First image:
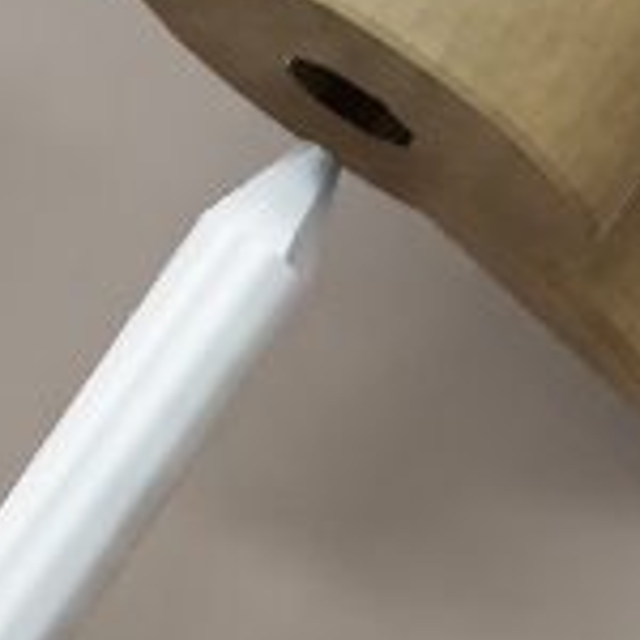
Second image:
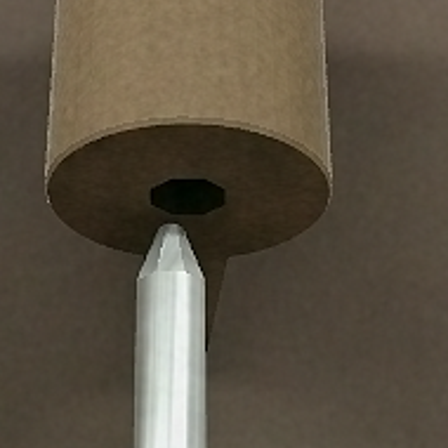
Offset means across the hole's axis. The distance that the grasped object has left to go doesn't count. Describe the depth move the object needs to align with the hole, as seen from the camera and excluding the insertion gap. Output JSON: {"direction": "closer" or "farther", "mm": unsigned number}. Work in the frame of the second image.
{"direction": "closer", "mm": 2.2}

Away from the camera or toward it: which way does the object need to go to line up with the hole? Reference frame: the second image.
toward

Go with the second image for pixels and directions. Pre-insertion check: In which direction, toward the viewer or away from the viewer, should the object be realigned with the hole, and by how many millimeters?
Toward the viewer, 2.2 mm

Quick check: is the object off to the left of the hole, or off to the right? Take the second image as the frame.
It's off to the left.

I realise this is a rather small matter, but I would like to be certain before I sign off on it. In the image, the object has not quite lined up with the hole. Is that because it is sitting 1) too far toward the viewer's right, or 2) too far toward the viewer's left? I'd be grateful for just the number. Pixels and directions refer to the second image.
2
